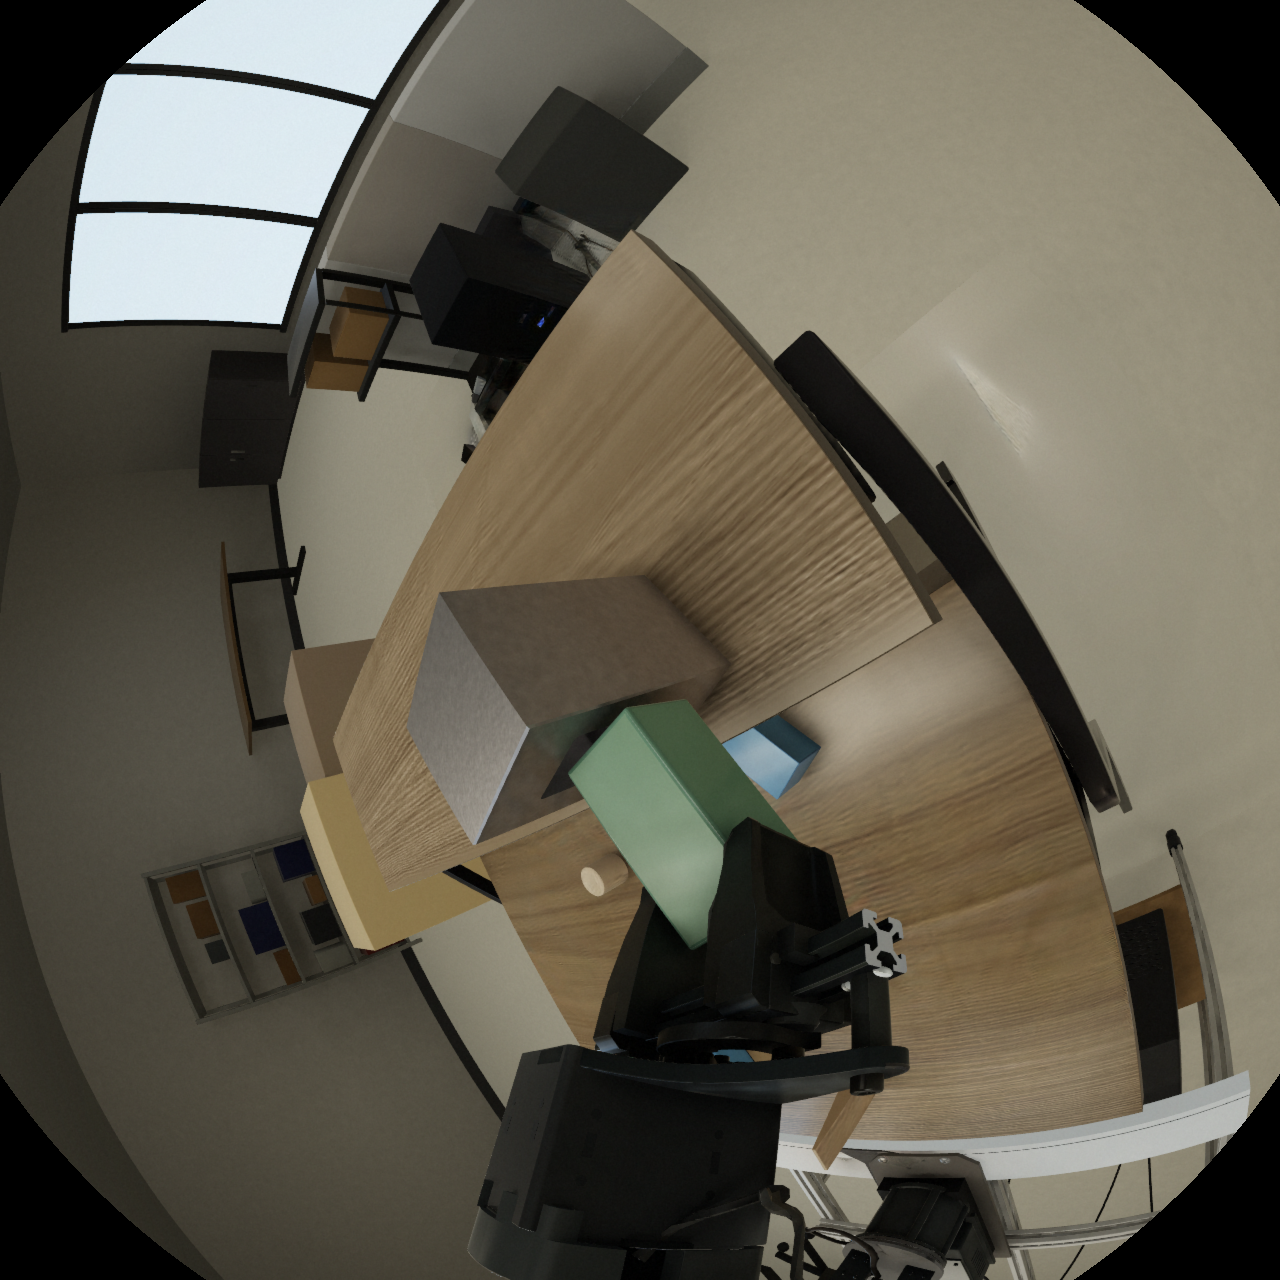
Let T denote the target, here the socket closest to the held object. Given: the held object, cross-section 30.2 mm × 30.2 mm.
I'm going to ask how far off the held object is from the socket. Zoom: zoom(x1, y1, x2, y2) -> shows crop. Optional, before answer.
zoom(440, 620, 810, 990)
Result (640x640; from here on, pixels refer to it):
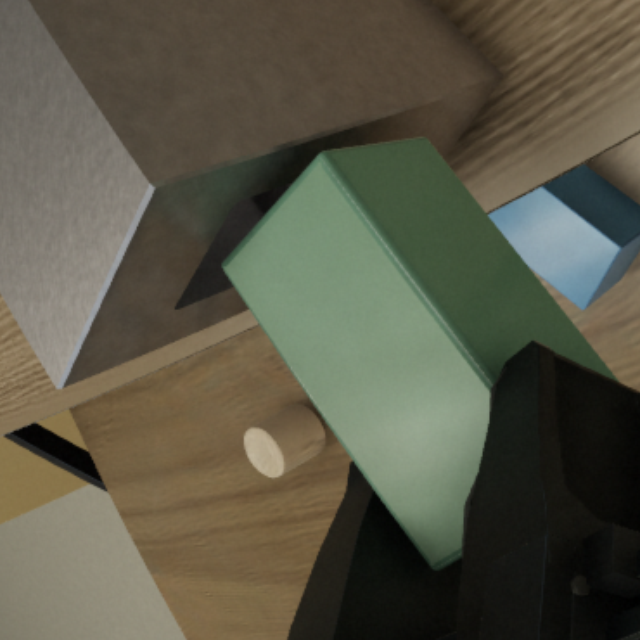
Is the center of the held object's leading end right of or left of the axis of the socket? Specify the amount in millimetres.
Right, 10.9 mm
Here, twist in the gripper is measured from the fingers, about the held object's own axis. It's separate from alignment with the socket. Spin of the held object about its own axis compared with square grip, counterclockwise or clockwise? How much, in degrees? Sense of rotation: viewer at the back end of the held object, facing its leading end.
Clockwise, 10.2 deg
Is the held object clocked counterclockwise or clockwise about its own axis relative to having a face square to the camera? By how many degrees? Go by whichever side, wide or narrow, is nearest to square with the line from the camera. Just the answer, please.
Counterclockwise, 34.7 deg
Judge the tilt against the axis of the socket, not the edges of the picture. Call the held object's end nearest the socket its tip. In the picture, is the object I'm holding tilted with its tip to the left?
No
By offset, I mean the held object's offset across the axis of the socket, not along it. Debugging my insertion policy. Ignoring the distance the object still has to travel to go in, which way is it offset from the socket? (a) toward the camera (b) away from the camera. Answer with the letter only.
a
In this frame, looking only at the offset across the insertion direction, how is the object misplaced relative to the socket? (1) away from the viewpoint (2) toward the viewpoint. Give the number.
2
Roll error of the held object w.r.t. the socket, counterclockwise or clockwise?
Clockwise
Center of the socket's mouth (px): (271, 234)
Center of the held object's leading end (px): (323, 198)
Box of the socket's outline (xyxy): [171, 154, 372, 312]
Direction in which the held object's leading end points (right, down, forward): [-0.56, -0.71, 0.42]
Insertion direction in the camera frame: [-0.61, -0.67, 0.43]
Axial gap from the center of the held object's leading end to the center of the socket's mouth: 4.0 mm
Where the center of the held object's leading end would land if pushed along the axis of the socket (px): (309, 181)
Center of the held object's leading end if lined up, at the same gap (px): (284, 251)
